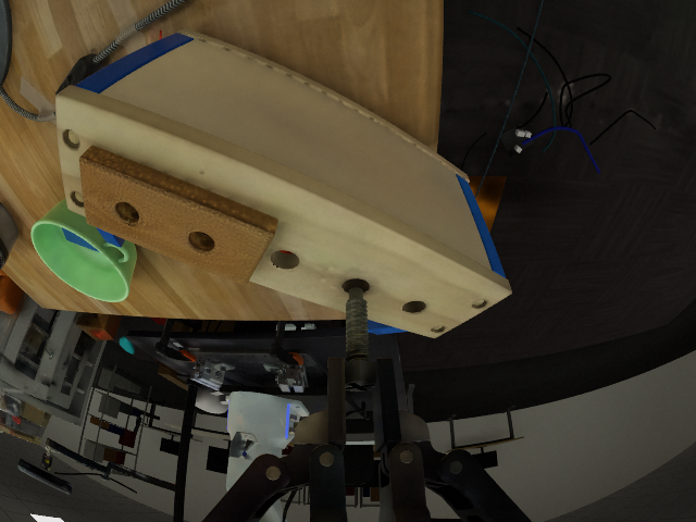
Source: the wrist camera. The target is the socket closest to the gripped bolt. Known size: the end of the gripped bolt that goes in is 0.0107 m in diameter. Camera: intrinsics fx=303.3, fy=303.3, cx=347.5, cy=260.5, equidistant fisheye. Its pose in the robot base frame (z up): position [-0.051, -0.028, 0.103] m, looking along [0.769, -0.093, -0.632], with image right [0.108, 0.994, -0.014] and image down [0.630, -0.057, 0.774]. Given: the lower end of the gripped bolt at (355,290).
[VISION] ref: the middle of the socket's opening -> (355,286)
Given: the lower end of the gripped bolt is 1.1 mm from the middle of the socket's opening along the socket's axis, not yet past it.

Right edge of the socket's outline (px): (369,286)
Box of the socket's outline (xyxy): [342, 279, 369, 294]
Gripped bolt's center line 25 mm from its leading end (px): (357,334)
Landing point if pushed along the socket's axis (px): (355,288)
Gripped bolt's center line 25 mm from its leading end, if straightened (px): (355,333)
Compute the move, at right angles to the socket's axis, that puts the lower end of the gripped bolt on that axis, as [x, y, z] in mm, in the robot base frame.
[-1.9, 0.2, 0.0]
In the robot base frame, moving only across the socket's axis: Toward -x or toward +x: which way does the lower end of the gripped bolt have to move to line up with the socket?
-x
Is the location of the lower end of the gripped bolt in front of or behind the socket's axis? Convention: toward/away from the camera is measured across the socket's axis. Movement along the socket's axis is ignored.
Behind
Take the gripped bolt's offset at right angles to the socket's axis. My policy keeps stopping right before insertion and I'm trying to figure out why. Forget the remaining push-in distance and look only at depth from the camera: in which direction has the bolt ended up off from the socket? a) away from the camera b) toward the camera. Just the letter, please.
a
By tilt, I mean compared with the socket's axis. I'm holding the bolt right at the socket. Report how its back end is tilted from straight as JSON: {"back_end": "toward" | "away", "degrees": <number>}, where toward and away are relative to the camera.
{"back_end": "away", "degrees": 2}
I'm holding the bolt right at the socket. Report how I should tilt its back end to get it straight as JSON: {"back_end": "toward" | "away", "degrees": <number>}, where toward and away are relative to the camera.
{"back_end": "toward", "degrees": 2}
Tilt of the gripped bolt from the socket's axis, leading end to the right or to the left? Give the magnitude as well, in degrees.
1° left
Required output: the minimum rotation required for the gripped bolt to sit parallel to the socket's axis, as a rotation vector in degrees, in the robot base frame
[1, -2, 0]
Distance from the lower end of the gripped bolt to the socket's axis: 1.9 mm
